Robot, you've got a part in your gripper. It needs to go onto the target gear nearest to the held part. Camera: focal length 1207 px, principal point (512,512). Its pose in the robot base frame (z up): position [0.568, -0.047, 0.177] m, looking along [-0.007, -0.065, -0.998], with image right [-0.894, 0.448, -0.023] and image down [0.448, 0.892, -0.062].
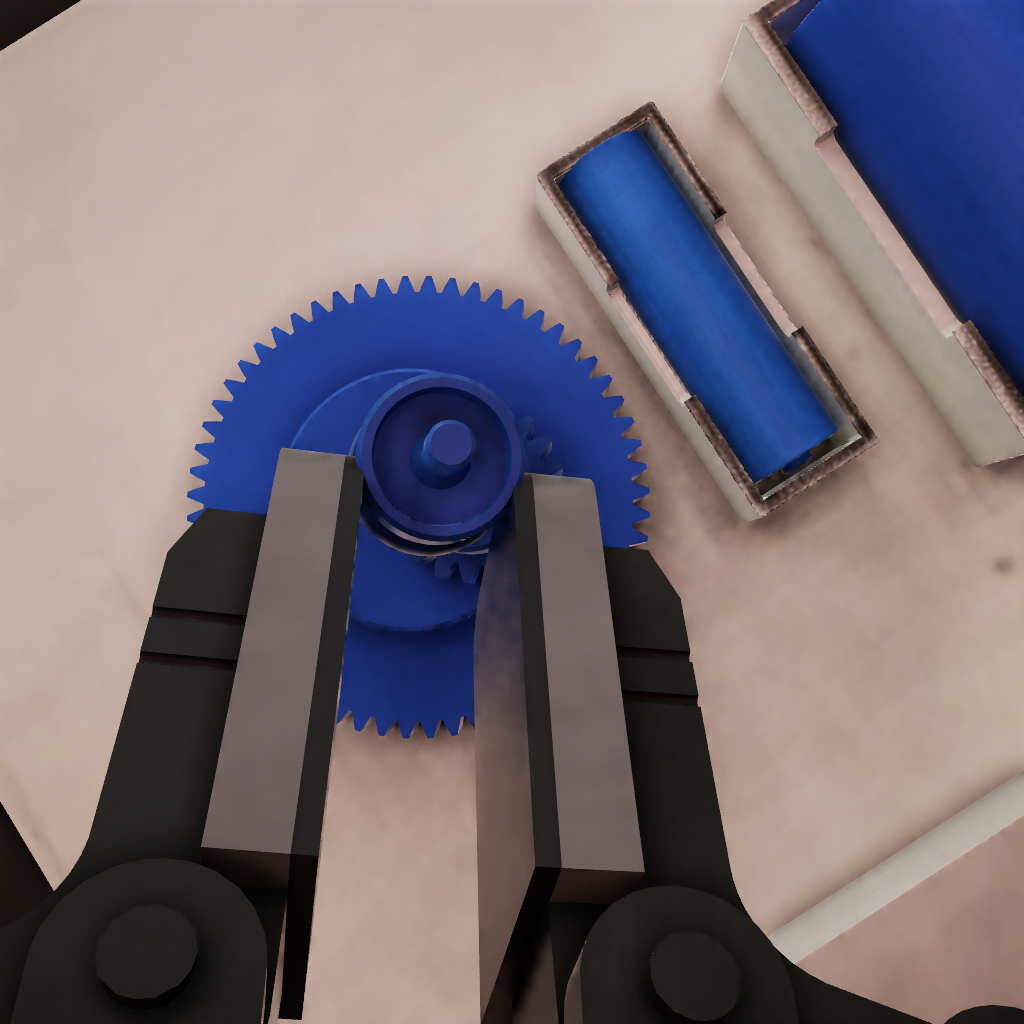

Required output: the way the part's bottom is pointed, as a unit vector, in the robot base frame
[0.16, -0.06, -0.99]
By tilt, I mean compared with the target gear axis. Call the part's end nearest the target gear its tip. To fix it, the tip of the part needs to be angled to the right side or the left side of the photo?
It needs to be angled to the right side.
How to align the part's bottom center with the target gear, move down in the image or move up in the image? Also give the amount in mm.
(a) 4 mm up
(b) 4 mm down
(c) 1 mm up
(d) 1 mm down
c
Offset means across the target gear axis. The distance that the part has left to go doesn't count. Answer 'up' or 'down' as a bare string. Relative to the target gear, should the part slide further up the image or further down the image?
up
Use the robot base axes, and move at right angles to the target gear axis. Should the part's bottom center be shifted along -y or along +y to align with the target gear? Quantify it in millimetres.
0 mm
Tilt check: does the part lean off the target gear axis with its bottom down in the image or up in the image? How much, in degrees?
Down, 1°
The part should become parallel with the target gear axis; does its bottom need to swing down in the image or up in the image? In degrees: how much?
Up, 1°
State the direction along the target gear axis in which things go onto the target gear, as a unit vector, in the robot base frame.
[0.00, 0.00, -1.00]
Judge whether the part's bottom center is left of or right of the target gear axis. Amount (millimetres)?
Left, 2 mm
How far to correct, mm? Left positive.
-2 mm
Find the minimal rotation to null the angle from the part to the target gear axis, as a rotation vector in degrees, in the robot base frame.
[4, 9, 0]
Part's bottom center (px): (427,476)
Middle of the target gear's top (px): (466,481)
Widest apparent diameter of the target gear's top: 141 px
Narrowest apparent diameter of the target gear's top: 138 px
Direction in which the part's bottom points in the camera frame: [-0.15, 0.07, 0.99]
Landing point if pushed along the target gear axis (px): (446,495)
